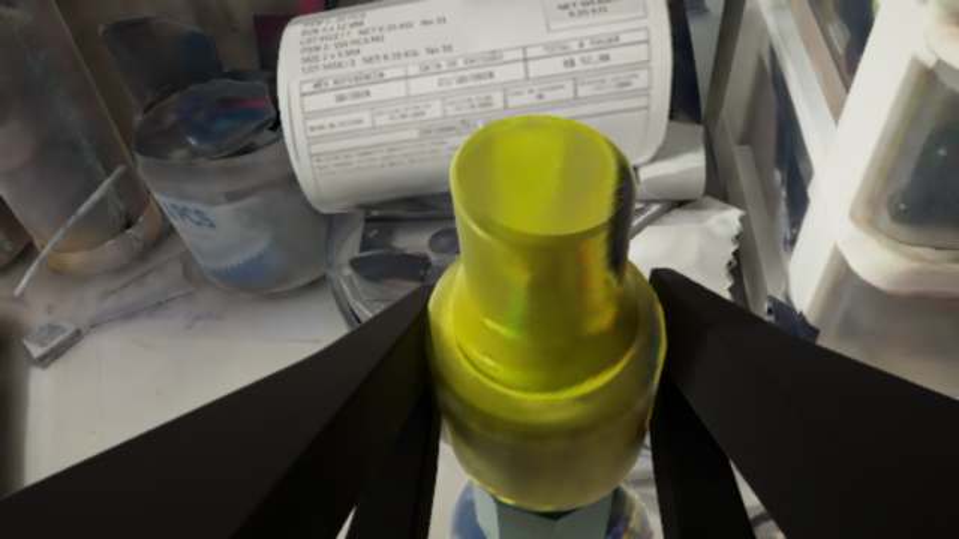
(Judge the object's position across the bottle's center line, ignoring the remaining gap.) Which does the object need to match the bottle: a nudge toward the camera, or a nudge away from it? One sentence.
It needs a nudge away from the camera.
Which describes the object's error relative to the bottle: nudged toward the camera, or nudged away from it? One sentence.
It's nudged toward the camera.
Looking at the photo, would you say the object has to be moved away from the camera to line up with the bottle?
Yes
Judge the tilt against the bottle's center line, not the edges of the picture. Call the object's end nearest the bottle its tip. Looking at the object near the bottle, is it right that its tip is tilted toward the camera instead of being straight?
No
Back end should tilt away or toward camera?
away
